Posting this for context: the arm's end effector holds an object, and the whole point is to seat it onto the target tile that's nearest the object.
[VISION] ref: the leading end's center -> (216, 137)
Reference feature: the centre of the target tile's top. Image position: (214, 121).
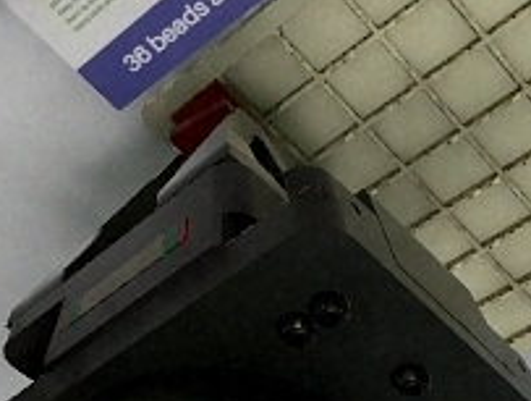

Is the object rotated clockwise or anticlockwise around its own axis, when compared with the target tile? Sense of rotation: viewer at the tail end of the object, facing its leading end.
clockwise
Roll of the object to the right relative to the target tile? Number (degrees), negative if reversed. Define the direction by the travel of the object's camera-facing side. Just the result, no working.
9
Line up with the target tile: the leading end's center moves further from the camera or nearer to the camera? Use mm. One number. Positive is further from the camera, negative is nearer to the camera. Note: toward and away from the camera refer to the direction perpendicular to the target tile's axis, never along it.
4.0
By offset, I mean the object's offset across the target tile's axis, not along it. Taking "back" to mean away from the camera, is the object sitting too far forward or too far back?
too far forward
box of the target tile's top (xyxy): [170, 82, 258, 159]
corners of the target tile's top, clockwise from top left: (170, 120), (215, 82), (258, 123), (213, 159)
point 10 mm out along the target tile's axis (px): (214, 135)
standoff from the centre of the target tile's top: 17.5 mm
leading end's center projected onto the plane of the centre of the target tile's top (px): (216, 113)
